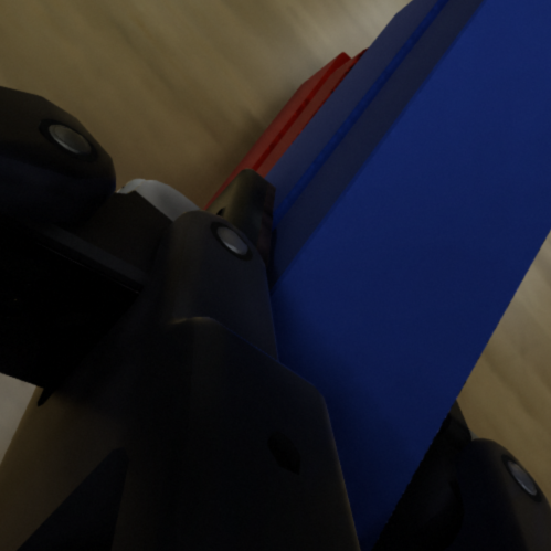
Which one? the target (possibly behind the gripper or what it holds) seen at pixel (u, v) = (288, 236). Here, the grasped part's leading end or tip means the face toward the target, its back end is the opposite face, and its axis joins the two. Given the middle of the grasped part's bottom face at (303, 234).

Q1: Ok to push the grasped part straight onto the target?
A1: Yes. It's lined up and straight, so guide it straight on.
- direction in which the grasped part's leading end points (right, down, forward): [-0.31, 0.15, 0.94]
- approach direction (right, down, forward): [-0.33, 0.14, 0.94]
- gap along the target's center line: 10.9 mm
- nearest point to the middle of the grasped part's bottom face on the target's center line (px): (303, 236)
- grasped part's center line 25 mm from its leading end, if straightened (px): (348, 232)
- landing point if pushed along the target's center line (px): (288, 234)
